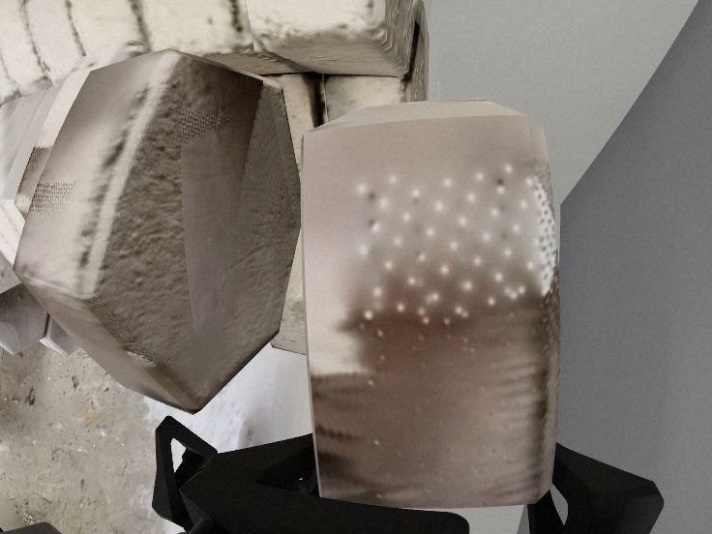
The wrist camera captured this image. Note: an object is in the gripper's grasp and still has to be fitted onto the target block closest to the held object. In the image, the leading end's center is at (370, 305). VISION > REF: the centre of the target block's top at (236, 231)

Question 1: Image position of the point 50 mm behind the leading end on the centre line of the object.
(464, 301)

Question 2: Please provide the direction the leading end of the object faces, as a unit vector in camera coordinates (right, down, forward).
[-0.99, 0.05, 0.16]

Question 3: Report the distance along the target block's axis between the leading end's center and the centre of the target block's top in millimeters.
87.3 mm

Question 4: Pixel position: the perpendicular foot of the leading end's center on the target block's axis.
(377, 246)

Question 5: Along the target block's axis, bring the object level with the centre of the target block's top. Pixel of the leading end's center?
(230, 283)

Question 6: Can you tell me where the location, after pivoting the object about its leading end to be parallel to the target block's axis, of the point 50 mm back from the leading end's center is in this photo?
(463, 318)

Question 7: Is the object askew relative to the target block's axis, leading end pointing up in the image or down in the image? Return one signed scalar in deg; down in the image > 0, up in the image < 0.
10

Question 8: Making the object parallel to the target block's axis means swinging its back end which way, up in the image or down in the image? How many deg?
Down, 10 deg
